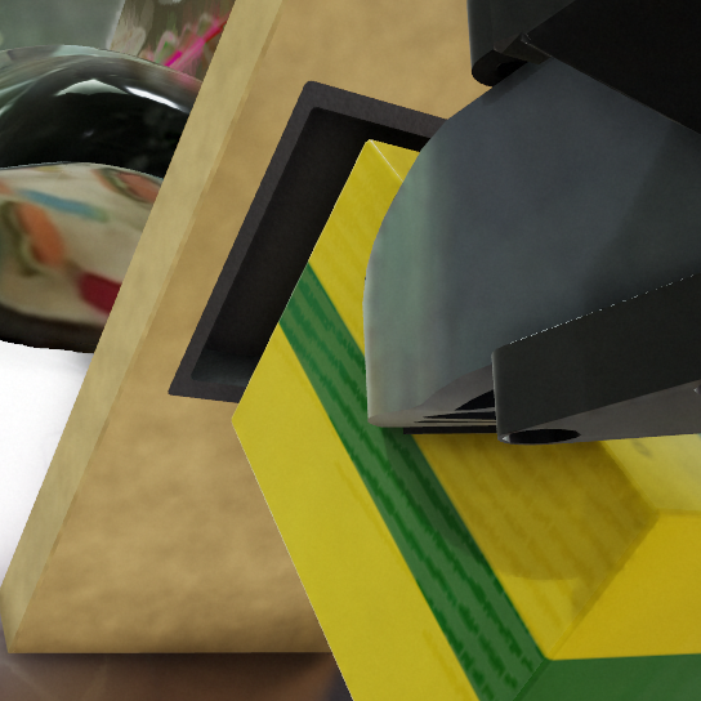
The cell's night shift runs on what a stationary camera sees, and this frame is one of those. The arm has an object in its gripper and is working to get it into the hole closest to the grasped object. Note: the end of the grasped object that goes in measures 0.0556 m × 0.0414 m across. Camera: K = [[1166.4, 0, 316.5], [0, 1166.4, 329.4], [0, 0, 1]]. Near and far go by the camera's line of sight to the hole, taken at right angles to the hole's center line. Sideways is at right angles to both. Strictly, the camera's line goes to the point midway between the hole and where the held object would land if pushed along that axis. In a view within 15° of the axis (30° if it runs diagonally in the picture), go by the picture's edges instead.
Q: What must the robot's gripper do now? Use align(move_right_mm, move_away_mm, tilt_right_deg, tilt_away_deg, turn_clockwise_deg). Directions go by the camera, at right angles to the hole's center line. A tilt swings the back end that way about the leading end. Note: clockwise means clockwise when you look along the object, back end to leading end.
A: align(-3.6, 2.8, 0, -2, 0)

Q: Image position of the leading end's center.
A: (397, 304)

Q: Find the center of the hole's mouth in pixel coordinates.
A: (350, 271)

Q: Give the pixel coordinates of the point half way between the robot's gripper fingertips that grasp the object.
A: (497, 448)

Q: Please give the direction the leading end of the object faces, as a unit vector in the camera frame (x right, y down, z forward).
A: [-0.36, -0.61, 0.71]

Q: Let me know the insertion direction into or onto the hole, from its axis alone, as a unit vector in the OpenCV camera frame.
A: [-0.34, -0.59, 0.73]

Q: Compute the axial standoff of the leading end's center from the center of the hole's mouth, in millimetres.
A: 17 mm

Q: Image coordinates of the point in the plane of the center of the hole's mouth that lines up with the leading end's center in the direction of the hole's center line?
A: (360, 250)

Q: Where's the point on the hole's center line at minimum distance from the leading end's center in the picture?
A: (385, 326)
